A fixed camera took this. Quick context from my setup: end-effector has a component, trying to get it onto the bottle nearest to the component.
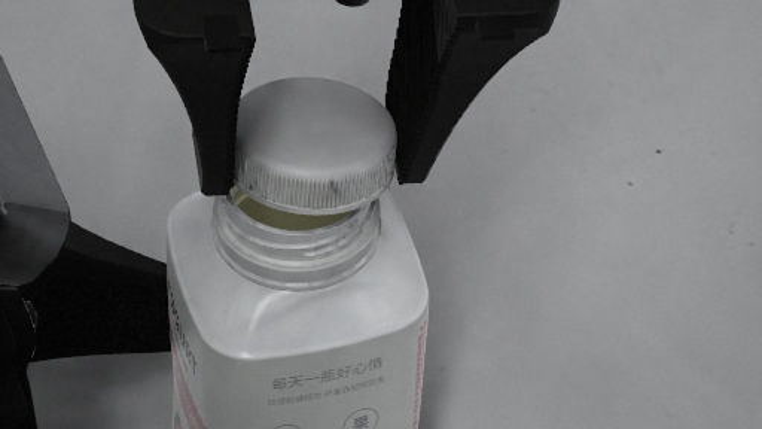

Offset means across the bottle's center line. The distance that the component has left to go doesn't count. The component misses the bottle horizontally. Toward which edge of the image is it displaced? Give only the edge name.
right

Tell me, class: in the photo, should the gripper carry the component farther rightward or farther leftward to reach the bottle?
It should carry it farther leftward.

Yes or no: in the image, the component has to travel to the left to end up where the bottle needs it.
Yes

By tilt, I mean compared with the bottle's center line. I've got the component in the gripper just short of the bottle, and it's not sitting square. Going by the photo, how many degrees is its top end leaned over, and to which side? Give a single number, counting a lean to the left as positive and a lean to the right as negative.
-3°

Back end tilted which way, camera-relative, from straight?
Away from the camera.
